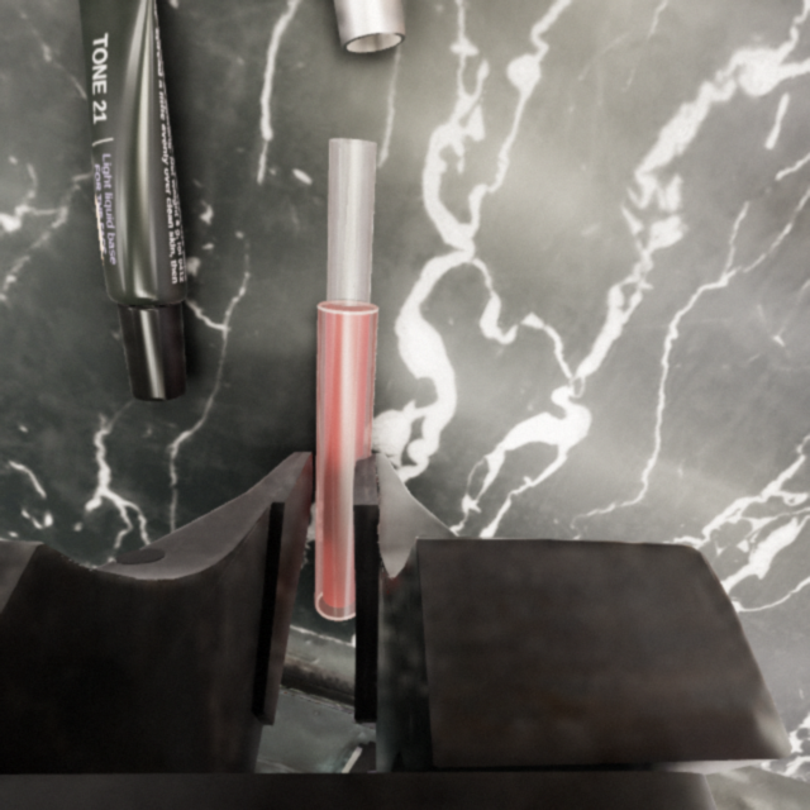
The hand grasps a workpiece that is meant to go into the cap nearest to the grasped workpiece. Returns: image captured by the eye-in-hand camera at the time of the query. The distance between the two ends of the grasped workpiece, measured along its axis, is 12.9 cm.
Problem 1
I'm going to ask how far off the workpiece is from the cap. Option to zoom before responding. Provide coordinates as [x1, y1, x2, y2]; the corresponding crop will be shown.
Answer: [190, 30, 510, 350]
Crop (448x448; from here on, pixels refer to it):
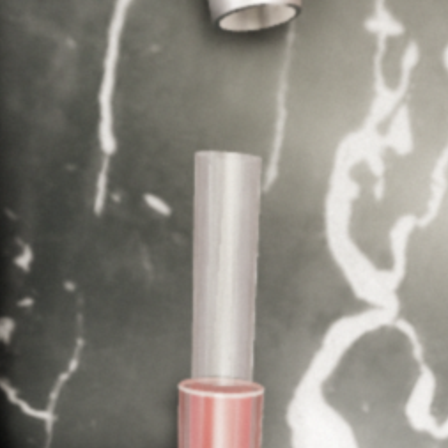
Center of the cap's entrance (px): (257, 18)
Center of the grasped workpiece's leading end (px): (228, 155)
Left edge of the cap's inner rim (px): (219, 24)
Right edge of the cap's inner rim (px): (295, 12)
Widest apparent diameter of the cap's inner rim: 77 px
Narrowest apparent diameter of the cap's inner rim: 22 px
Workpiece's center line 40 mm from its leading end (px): (220, 403)
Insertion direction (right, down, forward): [-0.14, -0.92, -0.36]
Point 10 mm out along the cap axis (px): (267, 92)
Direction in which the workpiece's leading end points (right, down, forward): [0.07, -0.93, -0.35]
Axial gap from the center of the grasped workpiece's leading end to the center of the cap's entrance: 18.3 mm
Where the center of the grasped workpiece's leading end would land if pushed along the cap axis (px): (206, 22)
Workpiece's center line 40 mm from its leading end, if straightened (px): (268, 401)
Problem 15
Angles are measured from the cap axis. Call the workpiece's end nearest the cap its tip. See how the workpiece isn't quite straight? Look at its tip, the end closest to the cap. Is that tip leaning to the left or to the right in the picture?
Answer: Right
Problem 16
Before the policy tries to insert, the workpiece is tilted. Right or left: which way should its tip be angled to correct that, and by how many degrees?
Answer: Left, 12 degrees
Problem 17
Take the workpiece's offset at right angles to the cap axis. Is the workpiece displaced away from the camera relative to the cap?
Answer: No
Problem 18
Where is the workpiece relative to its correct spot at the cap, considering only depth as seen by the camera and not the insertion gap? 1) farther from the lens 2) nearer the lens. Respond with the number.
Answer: 2
